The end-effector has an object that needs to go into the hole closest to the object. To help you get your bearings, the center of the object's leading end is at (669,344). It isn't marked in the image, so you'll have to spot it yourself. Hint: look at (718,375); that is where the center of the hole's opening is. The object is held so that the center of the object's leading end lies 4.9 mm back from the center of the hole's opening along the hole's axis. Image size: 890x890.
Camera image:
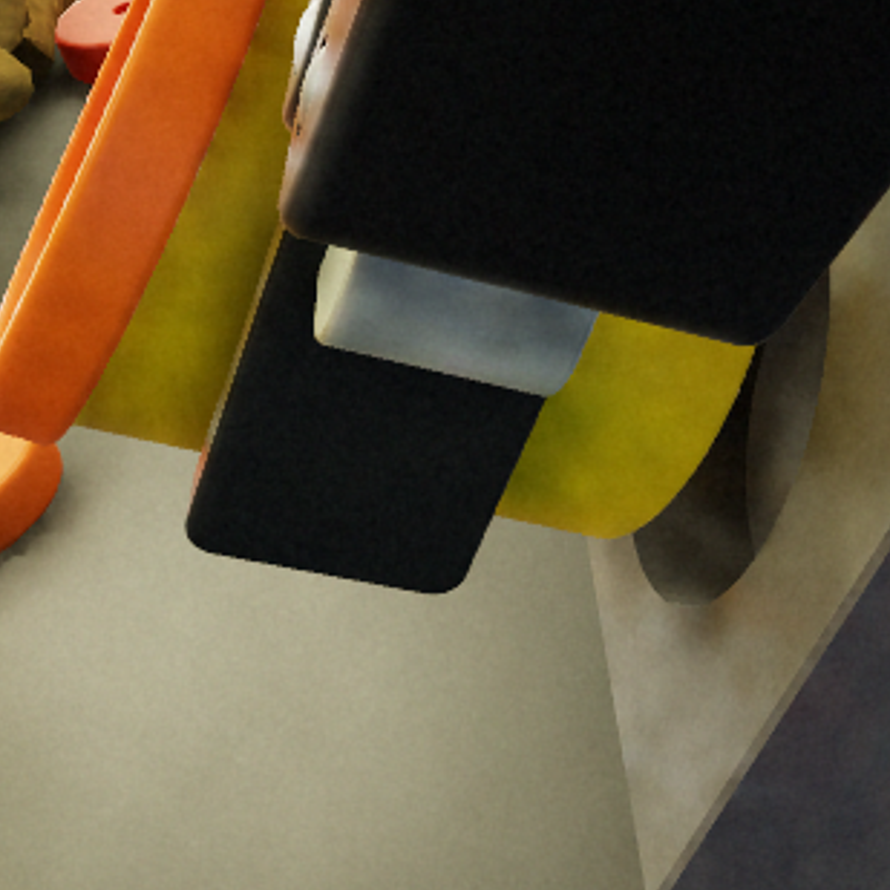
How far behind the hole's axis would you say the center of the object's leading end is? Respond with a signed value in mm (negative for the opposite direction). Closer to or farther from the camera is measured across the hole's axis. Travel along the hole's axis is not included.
1.3
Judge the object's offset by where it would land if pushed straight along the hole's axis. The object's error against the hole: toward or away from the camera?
Away
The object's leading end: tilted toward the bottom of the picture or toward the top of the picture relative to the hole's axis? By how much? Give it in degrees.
down, 9°
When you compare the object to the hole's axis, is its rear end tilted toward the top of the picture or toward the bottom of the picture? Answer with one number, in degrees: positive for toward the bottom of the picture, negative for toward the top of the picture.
-9
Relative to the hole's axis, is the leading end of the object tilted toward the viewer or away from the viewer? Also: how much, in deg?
away, 1°
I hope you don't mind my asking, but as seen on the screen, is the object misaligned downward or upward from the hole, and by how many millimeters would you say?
Upward, 1.9 mm
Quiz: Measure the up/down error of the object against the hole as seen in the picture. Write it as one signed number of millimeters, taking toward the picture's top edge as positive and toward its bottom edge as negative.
+1.9 mm
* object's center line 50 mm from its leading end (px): (141,143)
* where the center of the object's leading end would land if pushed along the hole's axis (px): (717,353)
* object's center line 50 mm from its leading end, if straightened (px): (111,231)
